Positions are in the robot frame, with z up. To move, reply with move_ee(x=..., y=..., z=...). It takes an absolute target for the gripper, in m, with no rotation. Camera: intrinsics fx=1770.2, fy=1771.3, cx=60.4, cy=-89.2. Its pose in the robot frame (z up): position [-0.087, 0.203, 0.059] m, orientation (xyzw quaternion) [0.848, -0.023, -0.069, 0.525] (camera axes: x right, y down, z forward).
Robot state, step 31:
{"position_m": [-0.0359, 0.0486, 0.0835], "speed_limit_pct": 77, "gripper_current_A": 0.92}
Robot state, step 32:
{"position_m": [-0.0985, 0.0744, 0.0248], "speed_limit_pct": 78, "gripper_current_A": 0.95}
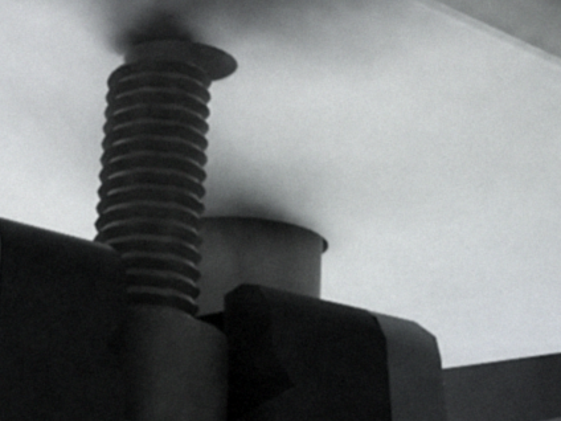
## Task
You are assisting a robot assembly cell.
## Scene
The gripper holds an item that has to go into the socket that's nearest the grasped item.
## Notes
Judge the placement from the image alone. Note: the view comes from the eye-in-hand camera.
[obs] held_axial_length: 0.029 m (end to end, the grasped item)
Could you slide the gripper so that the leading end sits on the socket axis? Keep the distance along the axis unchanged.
move_ee(x=-0.0971, y=0.0726, z=0.0248)
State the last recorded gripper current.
0.95 A
